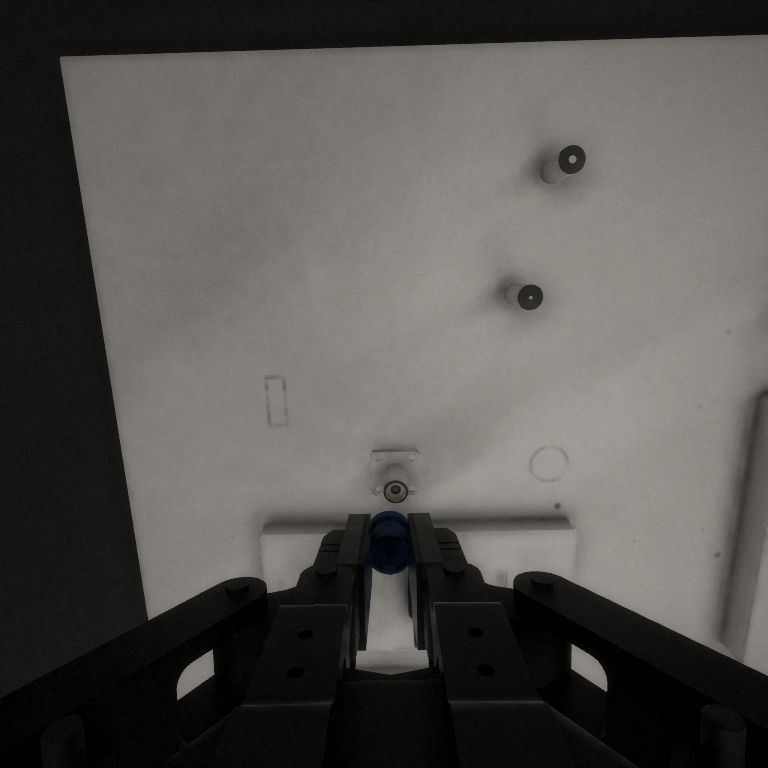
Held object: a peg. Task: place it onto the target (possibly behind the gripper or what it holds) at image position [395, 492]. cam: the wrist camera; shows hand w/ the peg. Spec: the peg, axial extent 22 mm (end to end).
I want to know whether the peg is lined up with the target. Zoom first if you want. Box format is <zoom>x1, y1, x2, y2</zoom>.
<zoom>330, 430, 480, 580</zoom>
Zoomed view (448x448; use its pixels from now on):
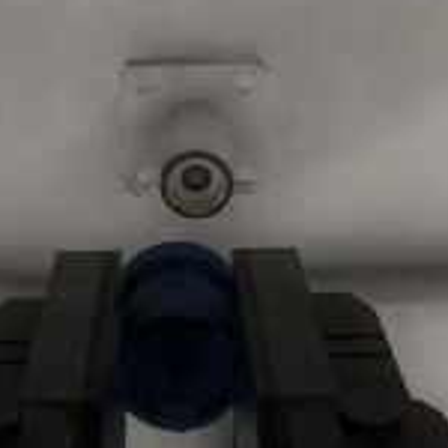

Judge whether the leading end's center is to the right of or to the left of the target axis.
left

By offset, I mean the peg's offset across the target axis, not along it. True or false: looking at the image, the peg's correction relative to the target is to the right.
True

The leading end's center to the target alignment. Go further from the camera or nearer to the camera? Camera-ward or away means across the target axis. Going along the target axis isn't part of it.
nearer

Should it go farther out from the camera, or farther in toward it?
Farther in toward the camera, 9.8 mm.
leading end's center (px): (177,298)
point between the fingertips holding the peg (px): (179,368)
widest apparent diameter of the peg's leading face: 130 px
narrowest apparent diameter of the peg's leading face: 117 px
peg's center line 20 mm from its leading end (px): (179,404)
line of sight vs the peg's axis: 29°
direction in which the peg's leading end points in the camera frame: [0.00, -0.22, 0.98]
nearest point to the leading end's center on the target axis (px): (197,216)
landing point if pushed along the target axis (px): (177,265)
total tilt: 1°
